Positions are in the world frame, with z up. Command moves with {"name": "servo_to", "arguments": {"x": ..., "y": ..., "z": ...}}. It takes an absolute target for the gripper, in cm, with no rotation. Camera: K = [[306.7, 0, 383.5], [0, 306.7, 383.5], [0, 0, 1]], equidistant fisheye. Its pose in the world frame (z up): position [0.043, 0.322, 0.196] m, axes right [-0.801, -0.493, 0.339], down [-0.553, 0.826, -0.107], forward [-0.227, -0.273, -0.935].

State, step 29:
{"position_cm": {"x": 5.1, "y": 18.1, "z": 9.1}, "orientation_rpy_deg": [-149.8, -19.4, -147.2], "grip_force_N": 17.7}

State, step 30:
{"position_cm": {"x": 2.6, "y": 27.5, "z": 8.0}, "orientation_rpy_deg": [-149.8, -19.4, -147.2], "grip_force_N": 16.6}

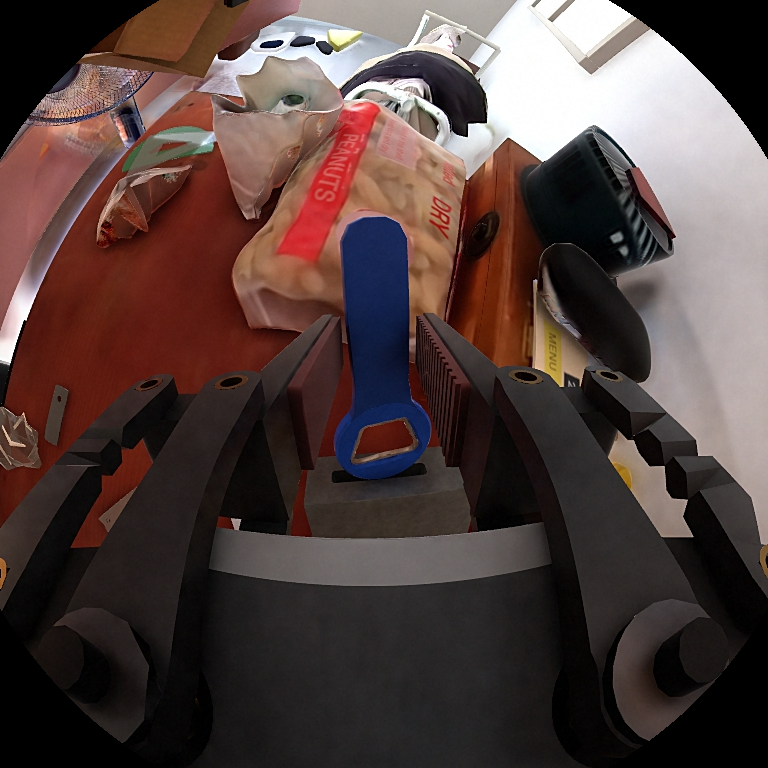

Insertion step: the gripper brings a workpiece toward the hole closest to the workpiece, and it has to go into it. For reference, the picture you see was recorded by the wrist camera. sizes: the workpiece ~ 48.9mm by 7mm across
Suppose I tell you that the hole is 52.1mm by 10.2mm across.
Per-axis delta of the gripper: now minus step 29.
{"x": -2.5, "y": 9.4, "z": -1.1}

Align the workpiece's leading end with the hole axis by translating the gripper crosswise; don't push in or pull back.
{"name": "servo_to", "arguments": {"x": 2.9, "y": 27.6, "z": 7.7}}

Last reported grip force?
16.6 N
